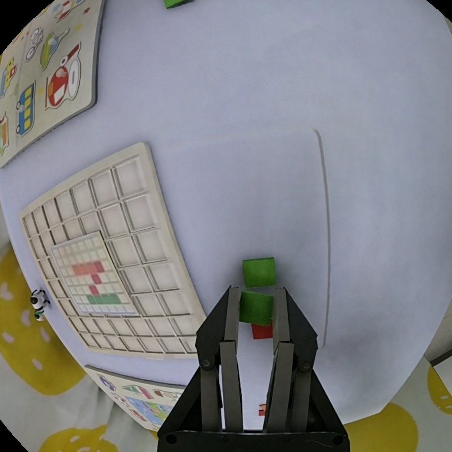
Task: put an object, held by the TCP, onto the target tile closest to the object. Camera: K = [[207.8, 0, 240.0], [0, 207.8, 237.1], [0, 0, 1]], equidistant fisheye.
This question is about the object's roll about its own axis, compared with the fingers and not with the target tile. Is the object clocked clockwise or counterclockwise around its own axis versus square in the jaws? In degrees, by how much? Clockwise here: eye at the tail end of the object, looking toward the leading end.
10° clockwise
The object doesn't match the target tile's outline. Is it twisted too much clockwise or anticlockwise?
clockwise
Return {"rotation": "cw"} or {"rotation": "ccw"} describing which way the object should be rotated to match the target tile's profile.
{"rotation": "ccw"}
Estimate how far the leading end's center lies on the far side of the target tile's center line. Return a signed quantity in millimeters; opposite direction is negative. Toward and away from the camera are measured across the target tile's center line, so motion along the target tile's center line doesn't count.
13.3
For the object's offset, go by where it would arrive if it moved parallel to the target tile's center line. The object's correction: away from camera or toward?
Toward the camera.
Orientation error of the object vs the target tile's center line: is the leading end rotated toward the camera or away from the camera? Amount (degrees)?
9° away
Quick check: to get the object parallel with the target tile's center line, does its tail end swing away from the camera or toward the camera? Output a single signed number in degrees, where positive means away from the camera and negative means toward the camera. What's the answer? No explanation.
9
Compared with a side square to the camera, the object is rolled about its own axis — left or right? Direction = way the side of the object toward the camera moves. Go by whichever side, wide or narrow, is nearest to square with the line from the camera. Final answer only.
right
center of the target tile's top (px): [259, 274]
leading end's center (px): [256, 307]
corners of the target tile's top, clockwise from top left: [241, 261], [274, 258], [276, 285], [245, 288]
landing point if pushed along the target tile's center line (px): [255, 287]
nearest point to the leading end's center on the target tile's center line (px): [261, 293]
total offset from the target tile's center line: 13.9 mm
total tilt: 9°
